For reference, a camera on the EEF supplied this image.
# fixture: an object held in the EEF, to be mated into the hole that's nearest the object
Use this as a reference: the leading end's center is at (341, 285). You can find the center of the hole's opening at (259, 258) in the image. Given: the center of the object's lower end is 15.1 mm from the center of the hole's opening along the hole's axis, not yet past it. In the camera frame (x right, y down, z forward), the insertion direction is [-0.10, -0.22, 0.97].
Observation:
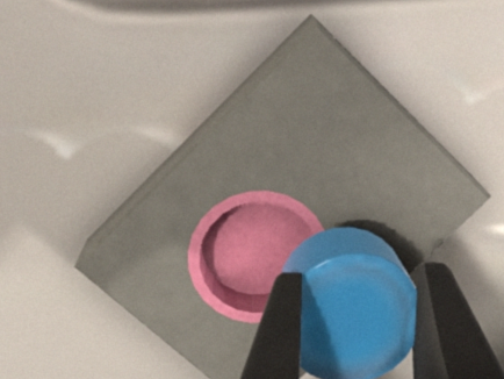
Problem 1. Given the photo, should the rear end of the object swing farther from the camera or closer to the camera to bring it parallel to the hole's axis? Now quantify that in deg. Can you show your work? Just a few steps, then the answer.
If it were straight, the object would be seen about 26° from end-on
It's seen about 26° from end-on
Its rear end leans 26 - 26 = 0°
Answer: 0°
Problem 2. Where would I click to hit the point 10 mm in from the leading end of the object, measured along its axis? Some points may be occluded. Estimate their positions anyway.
(350, 316)
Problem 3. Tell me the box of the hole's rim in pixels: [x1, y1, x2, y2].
[199, 201, 318, 312]
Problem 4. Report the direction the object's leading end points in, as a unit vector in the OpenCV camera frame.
[-0.11, -0.21, 0.97]
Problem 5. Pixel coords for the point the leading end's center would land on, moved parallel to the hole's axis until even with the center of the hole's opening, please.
(329, 246)
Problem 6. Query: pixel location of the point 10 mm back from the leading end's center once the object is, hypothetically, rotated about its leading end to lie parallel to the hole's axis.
(350, 317)
